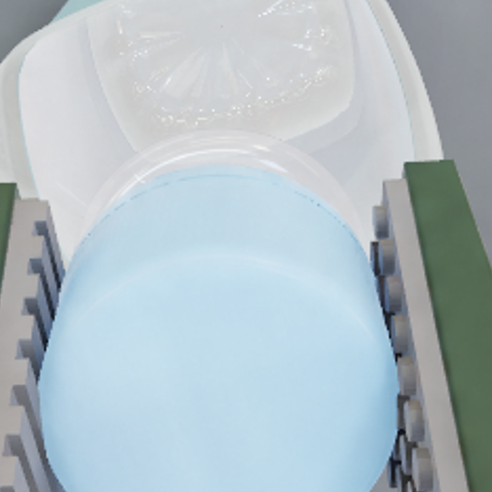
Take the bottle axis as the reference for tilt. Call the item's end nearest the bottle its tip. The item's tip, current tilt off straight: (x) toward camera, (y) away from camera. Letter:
x

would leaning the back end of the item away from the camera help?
no

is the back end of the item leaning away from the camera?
yes

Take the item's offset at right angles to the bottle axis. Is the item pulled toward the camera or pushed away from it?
pulled

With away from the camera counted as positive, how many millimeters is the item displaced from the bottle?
-2 mm

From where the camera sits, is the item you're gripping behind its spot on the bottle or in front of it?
In front
